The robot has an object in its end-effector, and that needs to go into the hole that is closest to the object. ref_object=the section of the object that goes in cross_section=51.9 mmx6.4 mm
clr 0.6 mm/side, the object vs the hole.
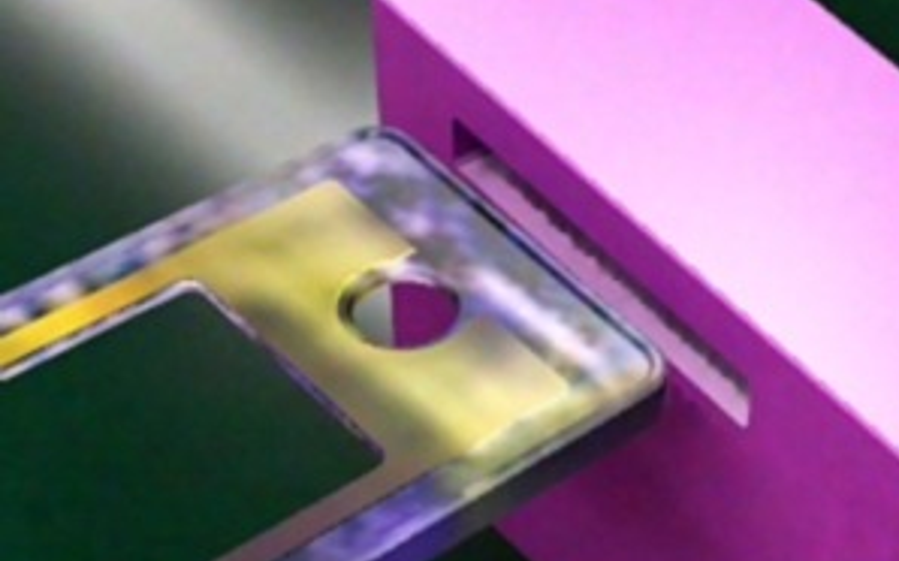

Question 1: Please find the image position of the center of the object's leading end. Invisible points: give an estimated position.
(533, 256)
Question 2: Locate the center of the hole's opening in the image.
(596, 268)
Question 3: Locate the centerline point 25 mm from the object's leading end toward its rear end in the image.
(343, 358)
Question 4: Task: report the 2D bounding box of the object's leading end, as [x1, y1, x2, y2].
[392, 116, 678, 400]
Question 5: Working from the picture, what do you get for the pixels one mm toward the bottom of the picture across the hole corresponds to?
9.1
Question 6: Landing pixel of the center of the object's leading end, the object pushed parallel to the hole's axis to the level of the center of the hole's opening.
(573, 237)
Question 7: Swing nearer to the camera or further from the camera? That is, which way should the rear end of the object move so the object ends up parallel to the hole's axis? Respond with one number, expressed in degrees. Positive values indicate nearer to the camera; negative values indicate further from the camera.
1
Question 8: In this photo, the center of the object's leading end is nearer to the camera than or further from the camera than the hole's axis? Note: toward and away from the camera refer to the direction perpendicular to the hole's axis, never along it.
Further
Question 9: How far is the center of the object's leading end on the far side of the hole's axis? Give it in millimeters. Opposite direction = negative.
1.4
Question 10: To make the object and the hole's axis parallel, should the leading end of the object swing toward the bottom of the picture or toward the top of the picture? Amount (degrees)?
3 deg down
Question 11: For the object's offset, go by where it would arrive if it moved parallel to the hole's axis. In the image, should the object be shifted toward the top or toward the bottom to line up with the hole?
Toward the bottom
